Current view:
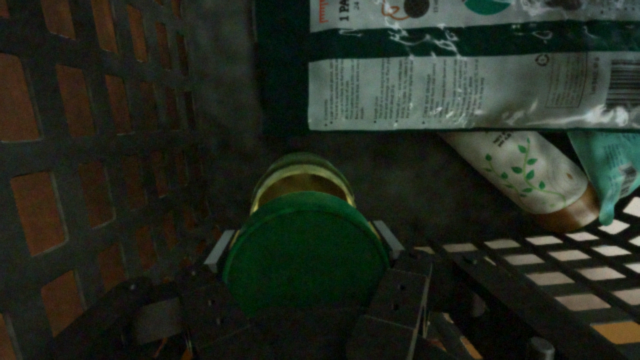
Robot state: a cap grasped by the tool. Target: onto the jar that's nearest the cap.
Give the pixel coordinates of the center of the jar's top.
(304, 224)
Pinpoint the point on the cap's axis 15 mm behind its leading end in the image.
(307, 279)
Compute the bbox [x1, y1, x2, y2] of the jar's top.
[249, 170, 357, 273]
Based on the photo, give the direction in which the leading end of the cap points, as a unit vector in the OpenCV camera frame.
[-0.07, -0.15, 0.99]
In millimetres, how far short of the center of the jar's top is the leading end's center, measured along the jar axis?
29.9 mm
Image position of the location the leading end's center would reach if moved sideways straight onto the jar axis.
(306, 246)
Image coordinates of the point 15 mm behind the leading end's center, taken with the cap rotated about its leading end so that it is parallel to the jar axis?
(308, 280)
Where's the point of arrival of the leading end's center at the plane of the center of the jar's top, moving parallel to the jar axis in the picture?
(305, 237)
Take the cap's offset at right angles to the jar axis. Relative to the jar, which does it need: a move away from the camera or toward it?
toward
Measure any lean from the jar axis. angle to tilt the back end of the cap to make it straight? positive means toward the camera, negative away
-3°
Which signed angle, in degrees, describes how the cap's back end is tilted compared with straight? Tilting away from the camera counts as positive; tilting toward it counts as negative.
-3°
